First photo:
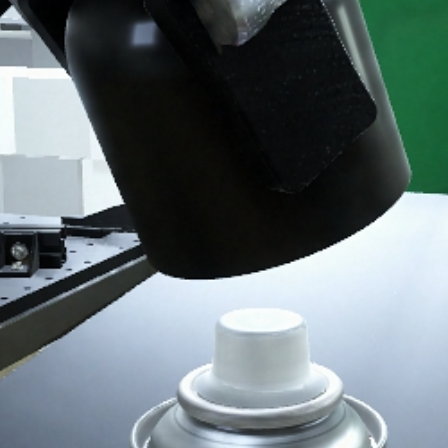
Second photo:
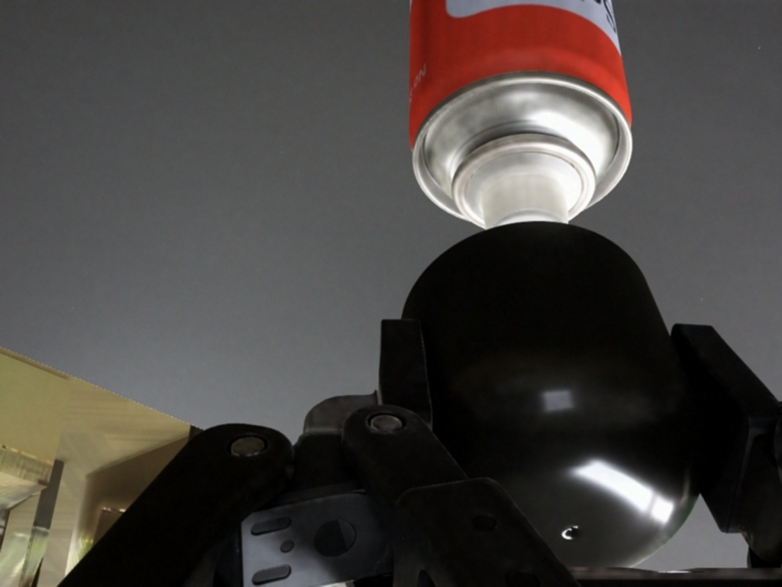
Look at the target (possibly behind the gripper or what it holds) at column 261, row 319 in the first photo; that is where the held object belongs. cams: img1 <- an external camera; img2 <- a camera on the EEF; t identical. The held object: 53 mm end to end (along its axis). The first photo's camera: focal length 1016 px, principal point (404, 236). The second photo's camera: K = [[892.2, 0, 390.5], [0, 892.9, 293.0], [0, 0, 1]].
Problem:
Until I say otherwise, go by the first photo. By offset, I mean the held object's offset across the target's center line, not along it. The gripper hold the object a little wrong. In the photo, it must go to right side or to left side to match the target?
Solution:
Left side

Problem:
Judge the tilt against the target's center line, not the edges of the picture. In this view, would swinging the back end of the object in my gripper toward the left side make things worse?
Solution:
Yes

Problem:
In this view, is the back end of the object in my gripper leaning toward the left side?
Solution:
Yes

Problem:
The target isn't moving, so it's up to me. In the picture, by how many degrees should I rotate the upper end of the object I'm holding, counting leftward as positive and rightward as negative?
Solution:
-19°

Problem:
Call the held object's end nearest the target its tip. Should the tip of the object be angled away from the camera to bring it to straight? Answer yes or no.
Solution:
no

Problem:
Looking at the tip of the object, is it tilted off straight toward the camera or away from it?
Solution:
Away
